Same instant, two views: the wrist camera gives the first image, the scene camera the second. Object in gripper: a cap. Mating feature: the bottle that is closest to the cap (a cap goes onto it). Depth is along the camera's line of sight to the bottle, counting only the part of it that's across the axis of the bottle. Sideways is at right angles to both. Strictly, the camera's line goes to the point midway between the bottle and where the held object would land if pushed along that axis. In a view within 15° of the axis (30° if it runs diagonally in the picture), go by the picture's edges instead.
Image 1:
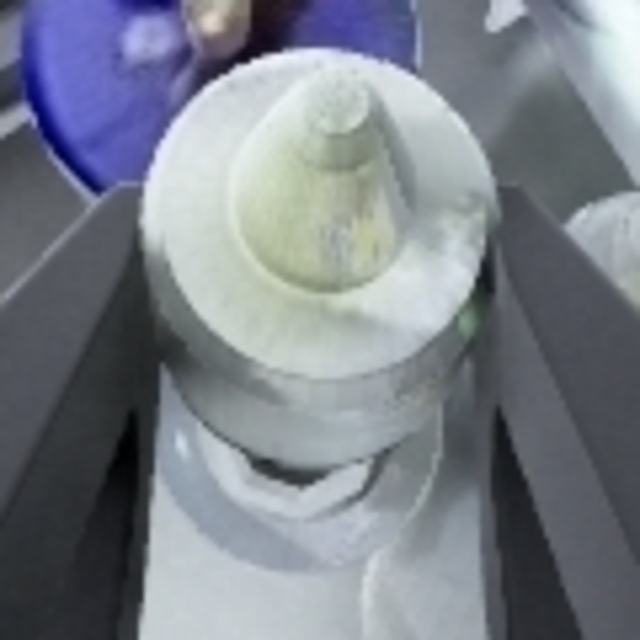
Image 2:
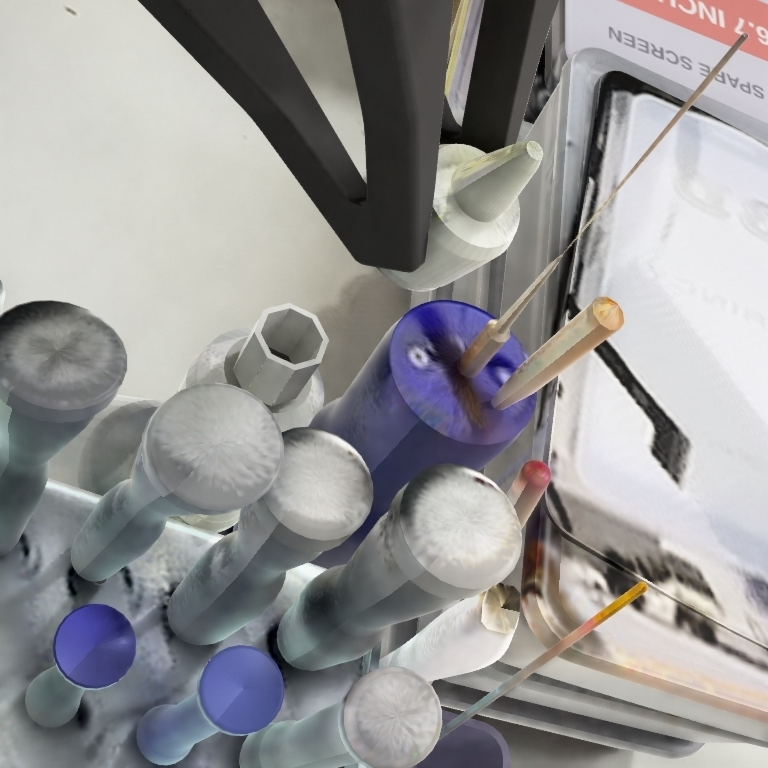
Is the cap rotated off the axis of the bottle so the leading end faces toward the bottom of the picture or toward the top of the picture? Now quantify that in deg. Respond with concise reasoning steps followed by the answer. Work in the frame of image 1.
Leading end at [311, 307]
30 mm back along its center line: [318, 154]
If it were straight, that would be at [304, 295]
The difference has a component of 141.7 px toward the top of the picture
At about 18.52 px/mm, that's 141.7 / 18.52 = 7.7 mm
Its rear end leans asin(7.7 / 30) = 15° that way, so its leading end points toward the bottom of the picture
=> 15° down
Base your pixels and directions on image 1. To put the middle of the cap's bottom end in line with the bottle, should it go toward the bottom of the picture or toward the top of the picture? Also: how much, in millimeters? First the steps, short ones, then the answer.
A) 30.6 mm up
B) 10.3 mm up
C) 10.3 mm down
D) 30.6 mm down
Leading end at [311, 307], bottle at [295, 424]
Gap along the axis ≈ 54.5 mm
Pushed straight on, it lands at [316, 319]
Its miss has a component of 105.4 px toward the top of the picture
Scale that way ≈ 10.27 px/mm
Offset = 105.4 / 10.27 = 10.3 mm
=> C
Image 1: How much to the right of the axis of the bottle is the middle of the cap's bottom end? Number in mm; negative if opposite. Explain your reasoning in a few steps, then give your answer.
Leading end at [311, 307], bottle at [295, 424]
Gap along the axis ≈ 54.5 mm
Pushed straight on, it lands at [316, 319]
Its miss has a component of 20.4 px to the right
Scale that way ≈ 9.84 px/mm
Offset = 20.4 / 9.84 = 2.1 mm
=> +2.1
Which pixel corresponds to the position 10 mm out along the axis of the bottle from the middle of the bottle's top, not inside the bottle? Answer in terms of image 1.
[292, 429]
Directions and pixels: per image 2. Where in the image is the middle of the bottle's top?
[292, 335]
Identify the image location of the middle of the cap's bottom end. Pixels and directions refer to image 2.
[409, 237]
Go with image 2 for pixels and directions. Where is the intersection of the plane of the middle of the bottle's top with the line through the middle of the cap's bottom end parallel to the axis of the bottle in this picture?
[316, 371]
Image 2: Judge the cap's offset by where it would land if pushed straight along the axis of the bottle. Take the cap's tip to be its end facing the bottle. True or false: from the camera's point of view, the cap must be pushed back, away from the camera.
True
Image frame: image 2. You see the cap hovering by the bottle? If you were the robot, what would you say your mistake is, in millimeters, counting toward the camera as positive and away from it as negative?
+4.8 mm
